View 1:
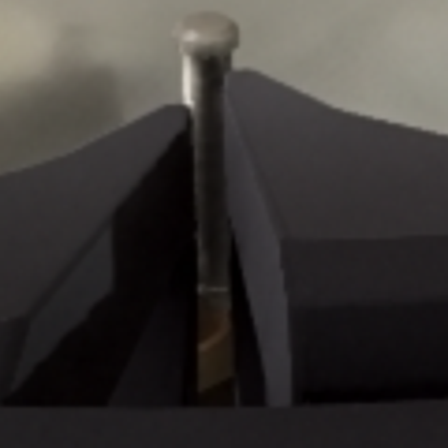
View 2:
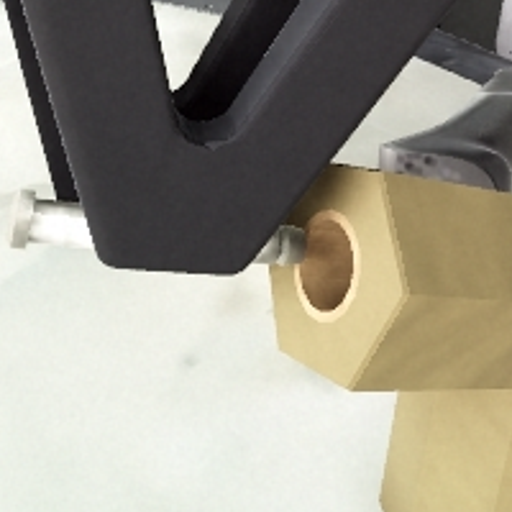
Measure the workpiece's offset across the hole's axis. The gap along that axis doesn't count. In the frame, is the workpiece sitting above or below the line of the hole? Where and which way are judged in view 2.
Above

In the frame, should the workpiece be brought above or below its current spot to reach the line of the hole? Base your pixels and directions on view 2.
Below

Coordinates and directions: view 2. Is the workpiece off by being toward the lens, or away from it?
Away from the lens, 3.4 mm.

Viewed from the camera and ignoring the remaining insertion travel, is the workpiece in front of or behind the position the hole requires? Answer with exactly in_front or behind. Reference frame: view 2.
behind

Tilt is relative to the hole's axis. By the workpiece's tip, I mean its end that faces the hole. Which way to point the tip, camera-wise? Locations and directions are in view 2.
Away from the camera.

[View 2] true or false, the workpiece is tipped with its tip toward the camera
true

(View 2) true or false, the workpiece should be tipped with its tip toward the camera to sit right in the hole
false
